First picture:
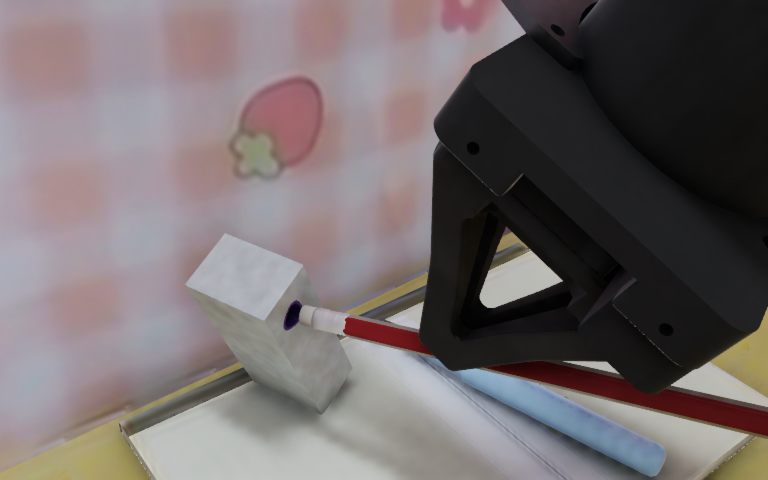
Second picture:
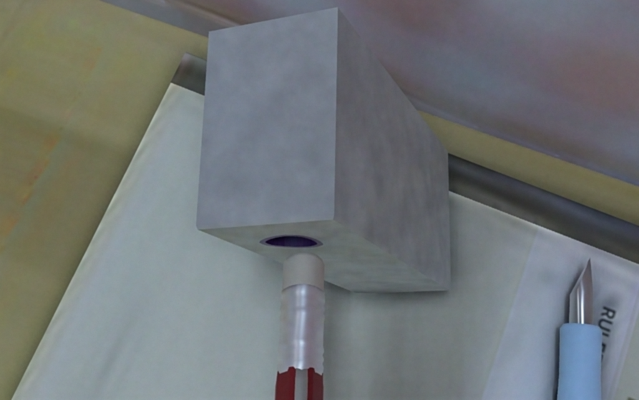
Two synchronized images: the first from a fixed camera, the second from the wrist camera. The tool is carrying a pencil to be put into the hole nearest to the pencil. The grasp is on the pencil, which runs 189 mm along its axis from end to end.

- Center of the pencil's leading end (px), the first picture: (303, 314)
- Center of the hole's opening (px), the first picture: (293, 315)
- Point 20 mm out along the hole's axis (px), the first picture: (342, 337)
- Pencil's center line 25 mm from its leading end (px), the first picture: (365, 329)
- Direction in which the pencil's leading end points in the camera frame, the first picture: [-0.83, -0.13, 0.54]
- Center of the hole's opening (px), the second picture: (291, 241)
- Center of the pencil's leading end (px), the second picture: (304, 258)
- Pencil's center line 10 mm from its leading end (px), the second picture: (302, 317)
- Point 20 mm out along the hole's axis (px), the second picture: (287, 366)
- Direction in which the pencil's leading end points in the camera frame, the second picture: [0.02, -0.89, 0.45]
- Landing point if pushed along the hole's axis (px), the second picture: (304, 242)
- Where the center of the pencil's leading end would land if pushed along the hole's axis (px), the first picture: (297, 312)
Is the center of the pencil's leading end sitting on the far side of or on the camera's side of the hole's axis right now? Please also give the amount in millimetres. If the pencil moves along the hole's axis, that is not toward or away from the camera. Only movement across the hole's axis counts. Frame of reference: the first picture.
1.5 mm to the far side
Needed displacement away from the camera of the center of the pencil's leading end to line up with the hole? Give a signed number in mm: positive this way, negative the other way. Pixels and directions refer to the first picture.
-1.5
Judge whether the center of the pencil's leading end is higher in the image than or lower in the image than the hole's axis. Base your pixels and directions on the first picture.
Higher
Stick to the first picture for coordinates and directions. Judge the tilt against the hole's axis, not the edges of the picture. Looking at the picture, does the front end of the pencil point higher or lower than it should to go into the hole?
lower
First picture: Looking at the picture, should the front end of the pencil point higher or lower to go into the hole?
higher
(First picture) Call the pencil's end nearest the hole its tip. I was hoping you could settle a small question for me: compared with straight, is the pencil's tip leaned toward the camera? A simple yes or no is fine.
No
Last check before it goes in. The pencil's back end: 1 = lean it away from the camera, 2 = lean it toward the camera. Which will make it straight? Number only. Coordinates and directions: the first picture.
1
